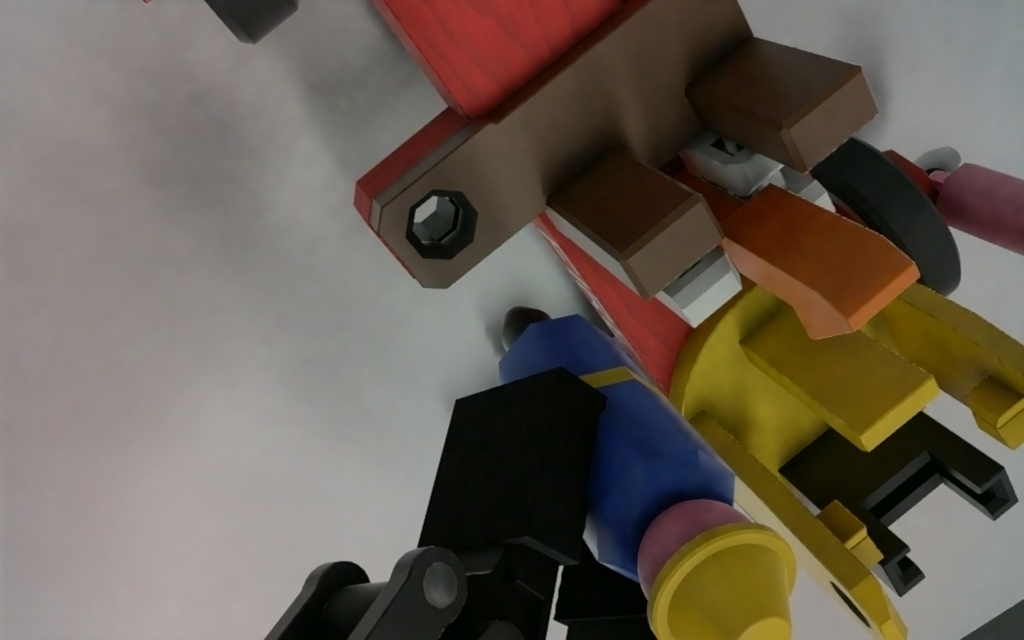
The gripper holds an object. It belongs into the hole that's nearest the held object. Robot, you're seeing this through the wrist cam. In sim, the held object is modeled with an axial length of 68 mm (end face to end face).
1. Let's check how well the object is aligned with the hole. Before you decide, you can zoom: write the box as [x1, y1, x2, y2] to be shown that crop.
[330, 120, 630, 420]
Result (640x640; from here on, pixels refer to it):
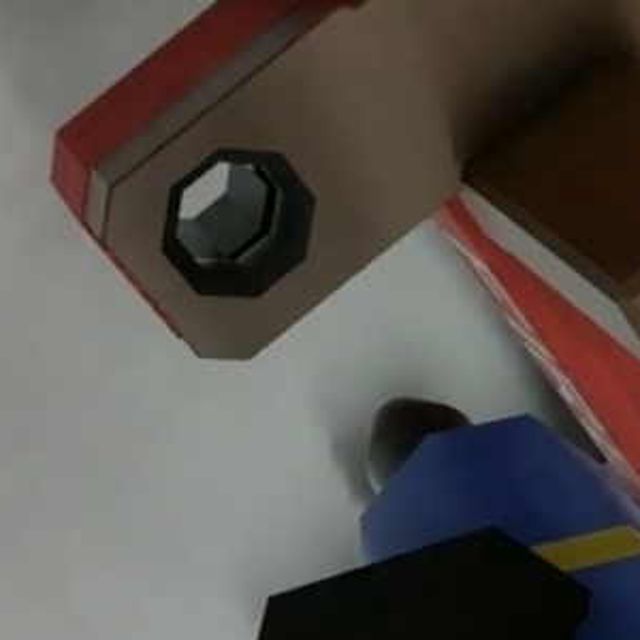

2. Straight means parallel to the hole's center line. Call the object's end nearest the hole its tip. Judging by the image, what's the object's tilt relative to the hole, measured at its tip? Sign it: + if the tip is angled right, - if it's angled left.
1.6°

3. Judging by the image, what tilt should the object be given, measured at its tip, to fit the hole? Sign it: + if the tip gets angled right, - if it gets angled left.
-1.6°

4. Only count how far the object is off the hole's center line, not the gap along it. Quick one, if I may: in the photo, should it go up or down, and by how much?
Up, 7.3 mm

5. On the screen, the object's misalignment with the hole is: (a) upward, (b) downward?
(b) downward

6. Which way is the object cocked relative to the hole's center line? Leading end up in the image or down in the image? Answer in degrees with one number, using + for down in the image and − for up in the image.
-1.5

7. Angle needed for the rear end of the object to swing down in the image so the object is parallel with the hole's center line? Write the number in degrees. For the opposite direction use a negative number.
-1.5
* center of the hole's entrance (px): [238, 224]
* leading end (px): [399, 424]
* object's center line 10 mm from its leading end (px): [449, 490]
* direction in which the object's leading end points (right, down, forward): [-0.32, -0.43, 0.85]
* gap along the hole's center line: 23.6 mm
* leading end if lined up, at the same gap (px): [337, 336]
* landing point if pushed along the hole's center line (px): [295, 305]
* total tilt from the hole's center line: 2.2°
